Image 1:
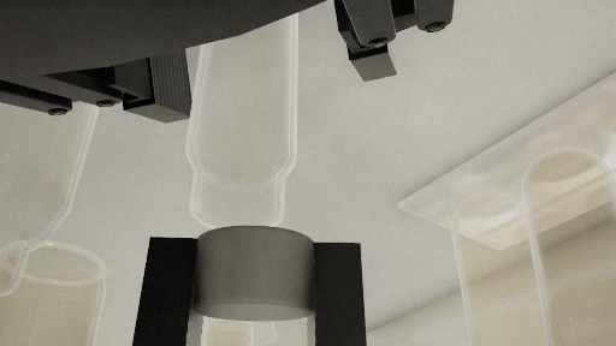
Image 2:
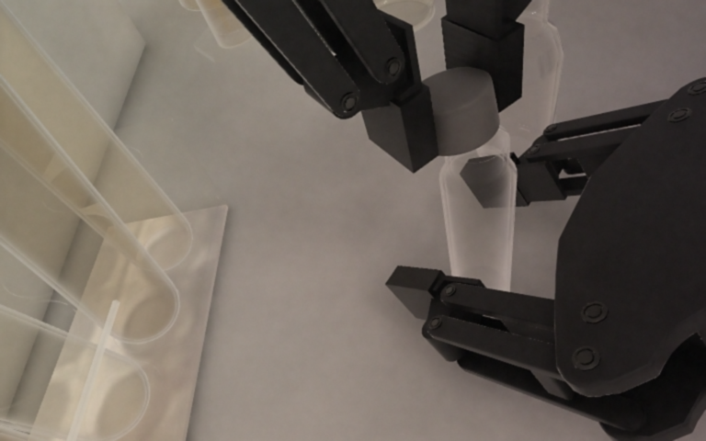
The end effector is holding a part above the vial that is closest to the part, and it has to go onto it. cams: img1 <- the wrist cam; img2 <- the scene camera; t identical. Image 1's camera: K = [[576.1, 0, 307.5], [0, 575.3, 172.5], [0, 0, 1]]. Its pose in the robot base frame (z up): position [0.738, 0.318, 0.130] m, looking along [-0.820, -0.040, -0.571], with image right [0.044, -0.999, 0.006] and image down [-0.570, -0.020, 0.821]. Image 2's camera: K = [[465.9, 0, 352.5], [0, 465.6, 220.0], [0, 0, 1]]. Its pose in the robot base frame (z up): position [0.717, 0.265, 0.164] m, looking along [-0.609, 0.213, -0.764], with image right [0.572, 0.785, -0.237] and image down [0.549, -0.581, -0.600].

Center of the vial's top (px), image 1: (236, 218)
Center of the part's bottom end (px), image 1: (256, 241)
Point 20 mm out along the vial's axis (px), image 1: (228, 333)
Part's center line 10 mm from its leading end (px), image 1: (253, 300)
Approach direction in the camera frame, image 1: [-0.01, -0.82, 0.57]
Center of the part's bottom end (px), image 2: (458, 131)
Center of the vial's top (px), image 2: (475, 137)
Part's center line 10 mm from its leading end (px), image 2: (449, 96)
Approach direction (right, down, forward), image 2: [0.24, 0.60, 0.76]
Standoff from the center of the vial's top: 3.0 mm
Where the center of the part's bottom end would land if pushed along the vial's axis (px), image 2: (459, 140)
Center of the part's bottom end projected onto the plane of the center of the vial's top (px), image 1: (256, 226)
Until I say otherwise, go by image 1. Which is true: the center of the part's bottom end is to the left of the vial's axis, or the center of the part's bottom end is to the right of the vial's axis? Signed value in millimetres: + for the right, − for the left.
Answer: 3.5
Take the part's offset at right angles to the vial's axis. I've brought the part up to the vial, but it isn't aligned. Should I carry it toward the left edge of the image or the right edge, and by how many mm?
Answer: The left edge, 3.5 mm
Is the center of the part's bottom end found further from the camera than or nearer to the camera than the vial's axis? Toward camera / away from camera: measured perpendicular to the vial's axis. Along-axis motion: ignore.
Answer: Further
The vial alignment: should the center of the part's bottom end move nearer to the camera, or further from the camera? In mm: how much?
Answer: Nearer, 2.2 mm
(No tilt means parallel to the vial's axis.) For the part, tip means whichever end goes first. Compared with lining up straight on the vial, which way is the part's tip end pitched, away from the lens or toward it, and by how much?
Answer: Toward the lens, 12°
